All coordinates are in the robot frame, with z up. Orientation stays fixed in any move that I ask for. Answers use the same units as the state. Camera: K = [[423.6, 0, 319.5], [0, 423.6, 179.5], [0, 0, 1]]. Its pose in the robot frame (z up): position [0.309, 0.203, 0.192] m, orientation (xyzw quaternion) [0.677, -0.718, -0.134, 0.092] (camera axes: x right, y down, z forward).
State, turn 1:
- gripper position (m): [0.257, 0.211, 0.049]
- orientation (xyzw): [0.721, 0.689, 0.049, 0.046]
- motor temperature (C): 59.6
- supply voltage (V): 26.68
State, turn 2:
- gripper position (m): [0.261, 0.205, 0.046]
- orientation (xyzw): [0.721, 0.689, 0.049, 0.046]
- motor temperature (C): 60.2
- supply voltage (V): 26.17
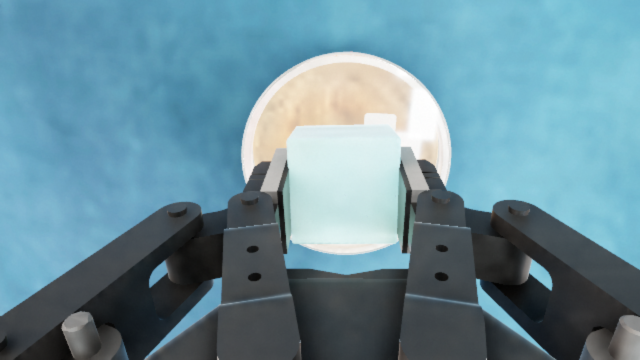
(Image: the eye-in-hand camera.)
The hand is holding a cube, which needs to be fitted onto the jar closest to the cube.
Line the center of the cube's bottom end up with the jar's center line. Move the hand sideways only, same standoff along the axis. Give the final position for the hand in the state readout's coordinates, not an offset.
[0.261, 0.204, 0.046]

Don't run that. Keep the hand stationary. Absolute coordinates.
[0.261, 0.205, 0.046]
